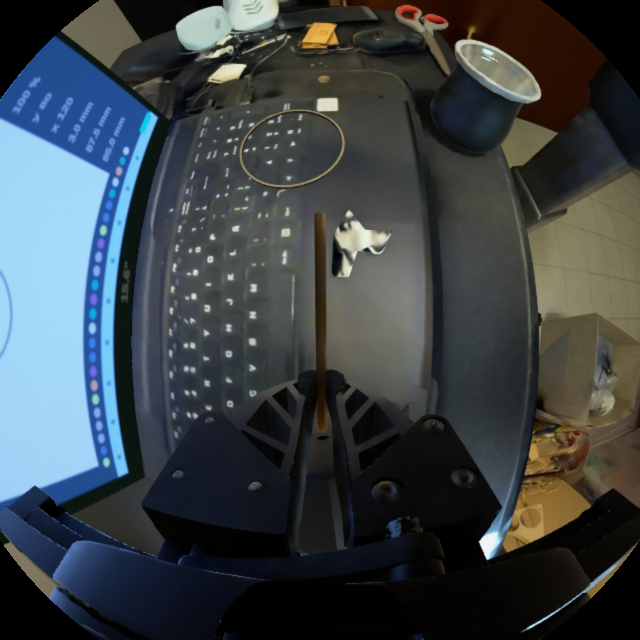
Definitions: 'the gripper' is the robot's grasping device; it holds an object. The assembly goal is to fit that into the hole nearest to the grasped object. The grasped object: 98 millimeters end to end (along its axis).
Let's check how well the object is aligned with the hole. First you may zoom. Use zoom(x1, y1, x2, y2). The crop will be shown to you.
zoom(260, 360, 360, 460)
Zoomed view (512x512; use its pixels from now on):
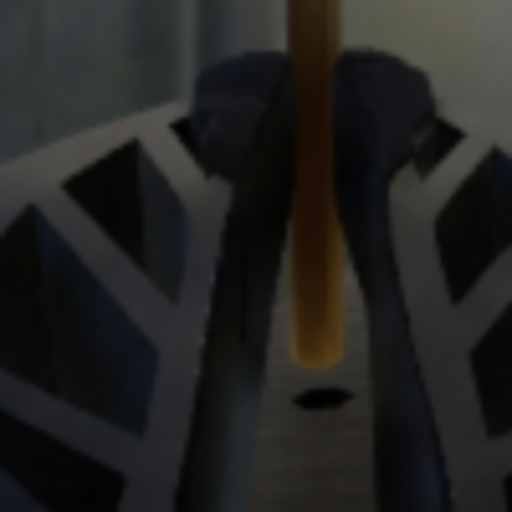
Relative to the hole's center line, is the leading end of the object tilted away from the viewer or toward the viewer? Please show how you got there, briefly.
If it were straight, the object would be seen about 69° from end-on
It's seen about 59° from end-on
Its tail end leans 69 - 59 = 10° toward the viewer, so its leading end points away from the viewer
So: Away
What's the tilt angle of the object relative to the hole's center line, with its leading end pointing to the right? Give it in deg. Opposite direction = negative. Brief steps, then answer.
Leading end at (316, 357)
30 mm back along its center line: (314, 58)
If it were straight, that would be at (279, 46)
The difference has a component of 32.6 px to the right
At about 11.38 px/mm, that's 32.6 / 11.38 = 2.9 mm
Its tail end leans asin(2.9 / 30) = 6° that way, so its leading end points to the left
So: -6
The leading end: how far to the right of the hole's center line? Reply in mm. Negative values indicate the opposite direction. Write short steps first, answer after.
Leading end at (316, 357), hole at (322, 398)
Gap along the axis ≈ 3.5 mm
Pushed straight in, it lands at (320, 390)
Its miss has a component of 1.0 px to the left
Scale that way ≈ 10.75 px/mm
Offset = 1.0 / 10.75 = 0.1 mm
So: -0.1
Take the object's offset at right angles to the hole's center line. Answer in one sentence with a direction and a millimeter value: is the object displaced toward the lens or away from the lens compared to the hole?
It is displaced 2.0 mm away from the lens.
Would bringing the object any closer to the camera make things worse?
No
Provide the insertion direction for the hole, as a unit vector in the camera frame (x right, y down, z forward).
[0.11, 0.99, -0.04]
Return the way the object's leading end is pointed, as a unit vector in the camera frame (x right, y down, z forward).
[0.01, 0.99, 0.14]
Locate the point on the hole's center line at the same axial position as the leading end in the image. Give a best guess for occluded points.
(318, 364)
